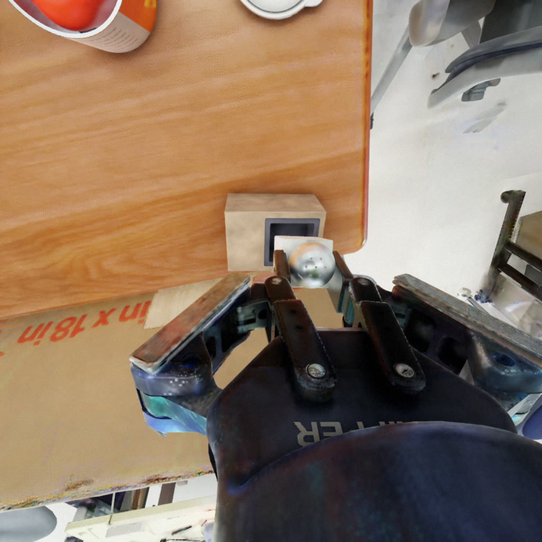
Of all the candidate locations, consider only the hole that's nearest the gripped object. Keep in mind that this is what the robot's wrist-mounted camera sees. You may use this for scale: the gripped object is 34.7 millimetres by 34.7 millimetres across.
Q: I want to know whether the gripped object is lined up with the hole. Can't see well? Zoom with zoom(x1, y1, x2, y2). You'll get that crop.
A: zoom(160, 180, 390, 410)
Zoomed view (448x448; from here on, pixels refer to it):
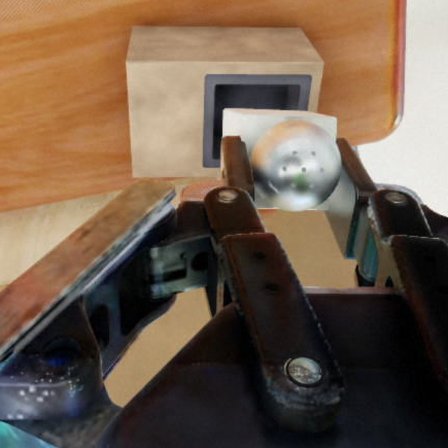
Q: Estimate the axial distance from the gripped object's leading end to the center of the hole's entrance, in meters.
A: 0.0133 m
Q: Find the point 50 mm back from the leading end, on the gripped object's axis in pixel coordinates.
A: (284, 161)
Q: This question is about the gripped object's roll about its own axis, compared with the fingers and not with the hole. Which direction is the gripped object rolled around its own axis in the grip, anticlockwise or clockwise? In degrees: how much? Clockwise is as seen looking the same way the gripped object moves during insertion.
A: Clockwise, 1°
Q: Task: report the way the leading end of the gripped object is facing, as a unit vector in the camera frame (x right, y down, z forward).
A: [-0.04, -0.10, 0.99]
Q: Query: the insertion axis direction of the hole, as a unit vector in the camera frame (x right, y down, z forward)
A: [-0.08, -0.54, 0.84]
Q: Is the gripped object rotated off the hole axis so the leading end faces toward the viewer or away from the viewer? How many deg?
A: Away, 26°
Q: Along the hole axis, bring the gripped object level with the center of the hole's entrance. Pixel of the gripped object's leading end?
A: (259, 136)
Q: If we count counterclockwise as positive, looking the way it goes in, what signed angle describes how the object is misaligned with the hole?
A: -2°
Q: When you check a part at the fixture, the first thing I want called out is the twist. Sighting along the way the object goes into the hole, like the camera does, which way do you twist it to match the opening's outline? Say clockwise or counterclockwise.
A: counterclockwise
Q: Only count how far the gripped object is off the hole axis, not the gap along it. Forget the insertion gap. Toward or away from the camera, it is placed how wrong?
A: Too far away from the camera
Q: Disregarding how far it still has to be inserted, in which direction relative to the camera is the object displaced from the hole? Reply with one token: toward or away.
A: away
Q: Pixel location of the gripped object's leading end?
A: (263, 152)
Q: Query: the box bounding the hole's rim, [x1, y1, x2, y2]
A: [212, 84, 301, 159]
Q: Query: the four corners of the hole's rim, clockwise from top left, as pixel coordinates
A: (214, 84), (301, 84), (291, 158), (212, 159)
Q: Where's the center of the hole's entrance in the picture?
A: (255, 123)
